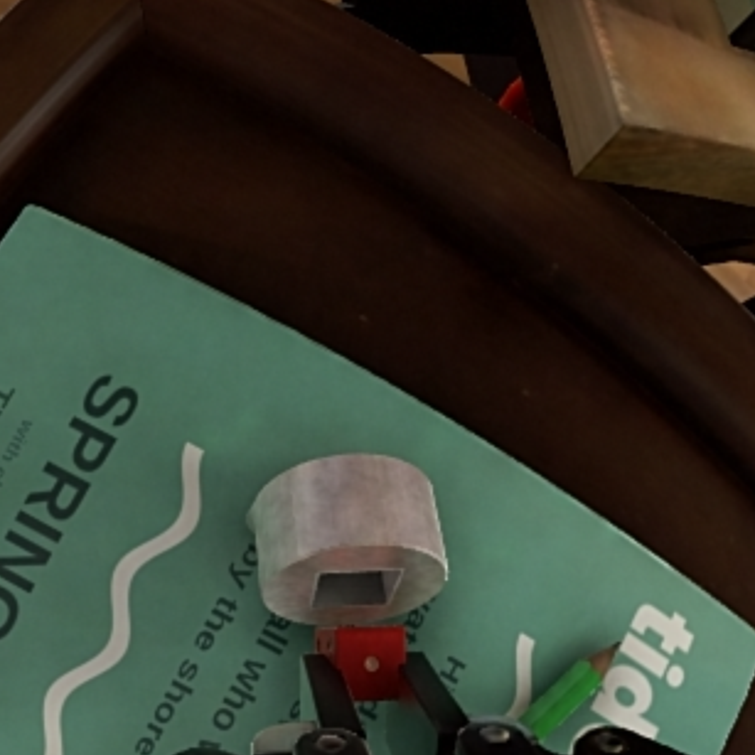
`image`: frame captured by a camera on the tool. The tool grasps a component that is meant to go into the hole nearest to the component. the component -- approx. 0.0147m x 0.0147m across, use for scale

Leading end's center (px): (358, 626)
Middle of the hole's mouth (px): (355, 589)
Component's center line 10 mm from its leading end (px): (359, 675)
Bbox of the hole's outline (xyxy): [311, 569, 401, 607]
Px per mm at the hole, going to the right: 5.1
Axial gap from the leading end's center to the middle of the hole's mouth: 4.3 mm
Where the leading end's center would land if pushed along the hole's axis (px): (356, 607)
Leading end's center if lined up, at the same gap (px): (357, 609)

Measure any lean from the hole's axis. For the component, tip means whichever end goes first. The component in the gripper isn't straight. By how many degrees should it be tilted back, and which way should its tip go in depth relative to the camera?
21°, tip away from the camera

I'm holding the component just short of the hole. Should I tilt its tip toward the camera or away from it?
Away from the camera.

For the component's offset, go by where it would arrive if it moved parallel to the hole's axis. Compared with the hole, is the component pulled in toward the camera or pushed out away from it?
Pushed out

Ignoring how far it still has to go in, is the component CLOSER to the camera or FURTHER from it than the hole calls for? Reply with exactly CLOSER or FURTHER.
FURTHER

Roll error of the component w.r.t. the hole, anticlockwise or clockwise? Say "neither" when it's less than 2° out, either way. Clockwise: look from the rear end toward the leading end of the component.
Clockwise

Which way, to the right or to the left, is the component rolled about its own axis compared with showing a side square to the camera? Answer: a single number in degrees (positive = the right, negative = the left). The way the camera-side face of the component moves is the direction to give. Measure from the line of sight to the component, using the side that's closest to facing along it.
20

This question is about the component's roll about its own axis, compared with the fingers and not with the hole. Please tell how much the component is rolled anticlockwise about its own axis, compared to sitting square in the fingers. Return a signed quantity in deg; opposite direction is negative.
-10
